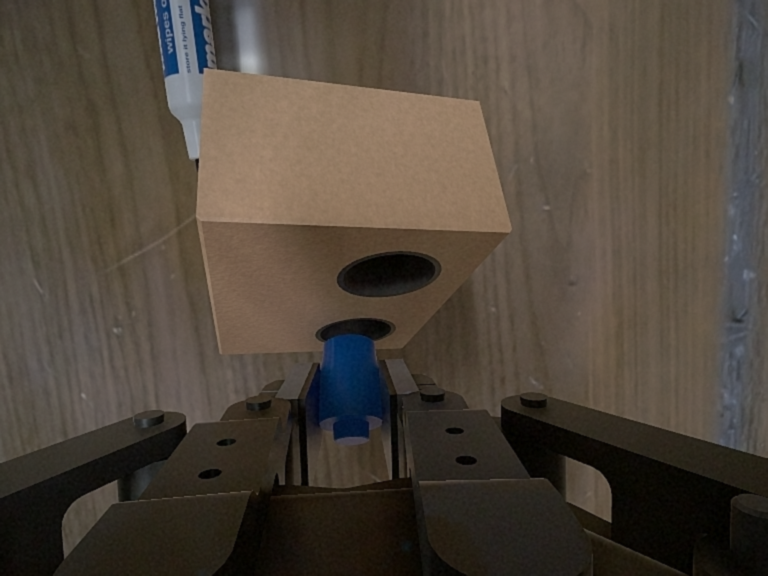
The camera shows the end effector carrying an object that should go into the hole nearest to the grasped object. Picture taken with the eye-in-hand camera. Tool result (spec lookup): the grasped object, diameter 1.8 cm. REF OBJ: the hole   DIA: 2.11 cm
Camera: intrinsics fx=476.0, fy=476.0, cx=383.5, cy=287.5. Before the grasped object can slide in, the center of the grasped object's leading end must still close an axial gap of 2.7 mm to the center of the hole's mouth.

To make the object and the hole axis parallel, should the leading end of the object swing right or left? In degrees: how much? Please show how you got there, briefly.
Leading end at (349, 344)
20 mm back along its center line: (350, 410)
If it were straight, that would be at (355, 412)
The difference has a component of 4.0 px left
At about 3.58 px/mm, that's 4.0 / 3.58 = 1.1 mm
Its back end leans asin(1.1 / 20) = 3° that way, so its leading end points right
=> 3 deg left
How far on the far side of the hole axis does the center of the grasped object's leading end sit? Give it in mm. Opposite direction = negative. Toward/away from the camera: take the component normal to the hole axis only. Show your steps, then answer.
Leading end at (349, 344), hole at (355, 332)
Gap along the axis ≈ 2.7 mm
Pushed straight in, it lands at (348, 336)
Its miss has a component of 3.1 px to the far side
Scale that way ≈ 1.06 px/mm
Offset = 3.1 / 1.06 = 2.9 mm
=> 2.9
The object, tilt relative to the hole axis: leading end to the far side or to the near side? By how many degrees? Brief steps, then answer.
If it were straight, the object would be seen about 73° from end-on
It's seen about 66° from end-on
Its back end leans 73 - 66 = 7° to the near side, so its leading end points to the far side
=> 7 deg to the far side
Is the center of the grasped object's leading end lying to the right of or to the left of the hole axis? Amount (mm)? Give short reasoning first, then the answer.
Leading end at (349, 344), hole at (355, 332)
Gap along the axis ≈ 2.7 mm
Pushed straight in, it lands at (348, 336)
Its miss has a component of 7.8 px left
Scale that way ≈ 3.35 px/mm
Offset = 7.8 / 3.35 = 2.3 mm
=> 2.3 mm left
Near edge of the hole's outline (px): (355, 320)
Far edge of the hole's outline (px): (356, 343)
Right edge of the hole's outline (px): (391, 329)
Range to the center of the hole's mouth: 14.2 cm
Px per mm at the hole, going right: 3.4
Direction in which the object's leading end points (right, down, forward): [-0.06, -0.85, 0.52]
